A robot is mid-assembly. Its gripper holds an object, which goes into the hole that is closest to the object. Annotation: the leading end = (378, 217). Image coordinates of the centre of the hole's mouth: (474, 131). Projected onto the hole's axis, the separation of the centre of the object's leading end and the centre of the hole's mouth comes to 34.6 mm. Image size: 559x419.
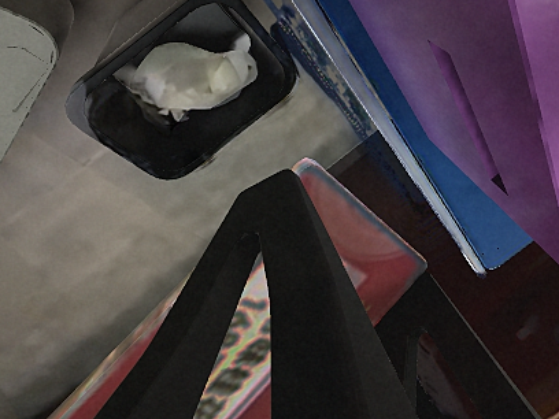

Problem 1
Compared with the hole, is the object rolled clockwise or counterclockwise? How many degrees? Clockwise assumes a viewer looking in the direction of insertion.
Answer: 6 degrees counterclockwise
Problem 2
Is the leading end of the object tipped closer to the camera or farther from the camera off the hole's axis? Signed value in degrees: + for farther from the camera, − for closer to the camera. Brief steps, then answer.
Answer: If it were straight, the object would be seen about 94° from end-on
It's seen about 93° from end-on
Its back end leans 94 - 93 = 1° closer to the camera, so its leading end points farther from the camera
So: 1
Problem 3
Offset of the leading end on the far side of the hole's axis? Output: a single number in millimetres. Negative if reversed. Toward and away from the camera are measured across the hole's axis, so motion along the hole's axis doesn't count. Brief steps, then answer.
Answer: Leading end at (378, 217), hole at (474, 131)
Gap along the axis ≈ 34.6 mm
Pushed straight in, it lands at (481, 135)
Its miss has a component of 2.3 px closer to the camera
Scale that way ≈ 0.9 px/mm
Offset = 2.3 / 0.9 = 2.6 mm
So: -2.6
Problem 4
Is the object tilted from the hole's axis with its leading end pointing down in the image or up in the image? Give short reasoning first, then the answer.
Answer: Leading end at (378, 217)
50 mm back along its center line: (240, 364)
If it were straight, that would be at (226, 339)
The difference has a component of 28.5 px down in the image
At about 4.12 px/mm, that's 28.5 / 4.12 = 6.9 mm
Its back end leans asin(6.9 / 50) = 8° that way, so its leading end points up in the image
So: Up
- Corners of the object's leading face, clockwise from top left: (308, 154), (422, 256), (430, 264), (314, 161)
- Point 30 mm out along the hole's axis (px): (387, 200)
